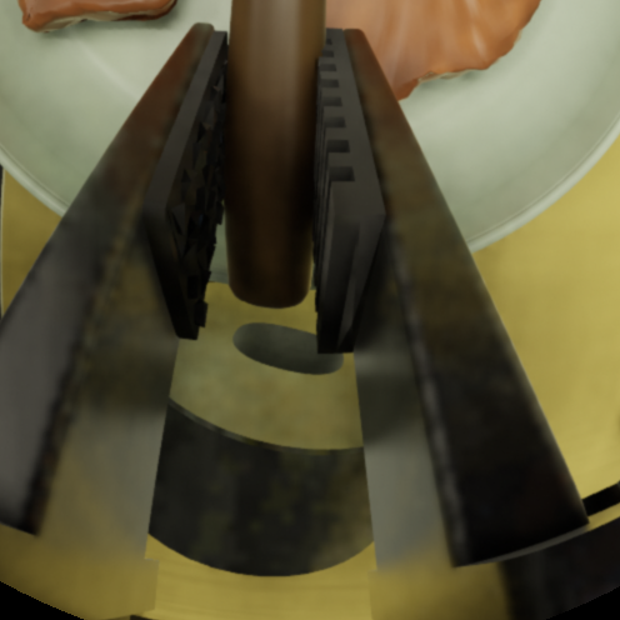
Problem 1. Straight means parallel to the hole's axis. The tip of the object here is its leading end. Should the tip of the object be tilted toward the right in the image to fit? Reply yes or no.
no
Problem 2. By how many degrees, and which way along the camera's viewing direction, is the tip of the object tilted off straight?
13.5° away from the camera
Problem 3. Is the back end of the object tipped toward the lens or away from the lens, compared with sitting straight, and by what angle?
Toward the lens, 13.5°
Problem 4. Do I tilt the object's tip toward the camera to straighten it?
Yes.
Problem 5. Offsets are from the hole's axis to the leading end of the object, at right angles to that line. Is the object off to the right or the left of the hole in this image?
The left
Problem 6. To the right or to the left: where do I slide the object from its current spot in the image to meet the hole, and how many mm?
To the right, 5.1 mm
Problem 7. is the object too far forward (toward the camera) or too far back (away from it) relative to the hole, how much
too far back, 0.9 mm
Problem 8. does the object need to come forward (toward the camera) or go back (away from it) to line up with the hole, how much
forward, 0.9 mm
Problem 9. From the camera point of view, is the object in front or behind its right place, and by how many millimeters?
Behind, 0.9 mm
